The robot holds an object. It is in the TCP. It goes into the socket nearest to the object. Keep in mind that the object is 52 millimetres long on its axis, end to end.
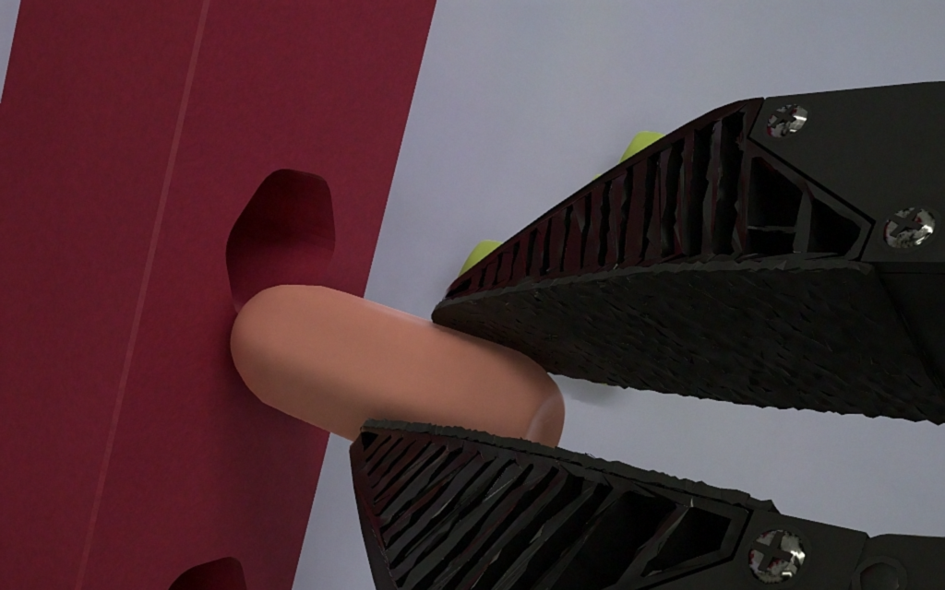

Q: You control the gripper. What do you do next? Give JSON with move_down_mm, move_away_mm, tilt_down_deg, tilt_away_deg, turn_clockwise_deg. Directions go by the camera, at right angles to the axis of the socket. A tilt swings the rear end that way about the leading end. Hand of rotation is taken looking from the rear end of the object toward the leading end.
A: {"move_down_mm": -13.9, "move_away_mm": -0.1, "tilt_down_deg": 1, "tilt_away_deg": 1, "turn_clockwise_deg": 0}
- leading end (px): [259, 330]
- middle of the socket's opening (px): [284, 247]
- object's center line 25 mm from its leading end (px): [383, 377]
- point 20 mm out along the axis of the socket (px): [383, 280]
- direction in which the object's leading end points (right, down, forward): [-0.83, -0.26, 0.49]
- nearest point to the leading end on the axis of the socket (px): [289, 249]
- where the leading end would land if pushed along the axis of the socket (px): [253, 328]
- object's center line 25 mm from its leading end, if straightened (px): [383, 380]
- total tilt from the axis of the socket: 1°
